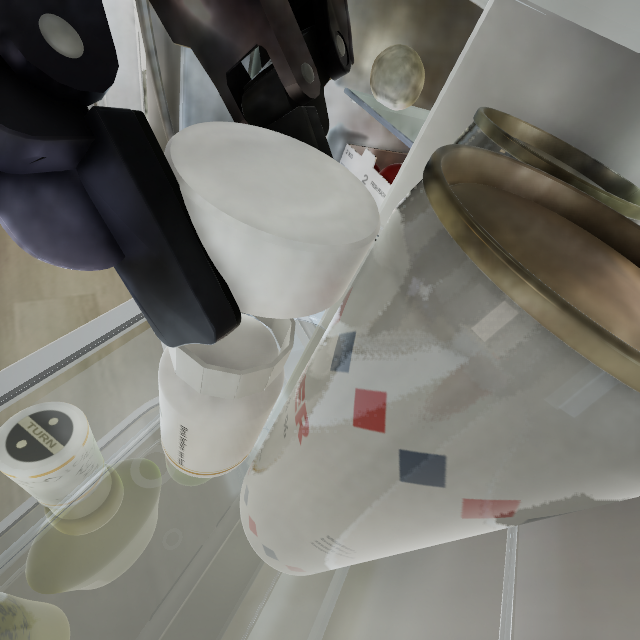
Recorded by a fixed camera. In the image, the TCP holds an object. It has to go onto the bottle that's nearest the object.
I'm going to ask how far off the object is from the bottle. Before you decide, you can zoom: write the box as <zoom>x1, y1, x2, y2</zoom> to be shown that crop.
<zoom>100, 140, 410, 450</zoom>
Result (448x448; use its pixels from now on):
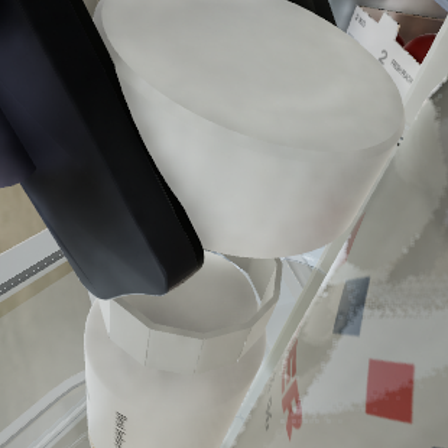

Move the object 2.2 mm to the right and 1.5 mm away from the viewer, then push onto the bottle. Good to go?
Not yet. That move goes the wrong way. Move the object 2.2 mm to the left and 1.5 mm away from the viewer. Then push it straight on.
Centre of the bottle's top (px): (197, 260)
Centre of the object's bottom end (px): (236, 156)
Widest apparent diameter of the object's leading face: 279 px
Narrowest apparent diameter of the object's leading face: 167 px
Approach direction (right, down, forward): [-0.33, 0.62, 0.71]
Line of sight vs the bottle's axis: 40°
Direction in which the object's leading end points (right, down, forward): [-0.35, 0.62, 0.70]
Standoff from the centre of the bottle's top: 30.4 mm
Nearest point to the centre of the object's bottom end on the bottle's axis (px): (224, 147)
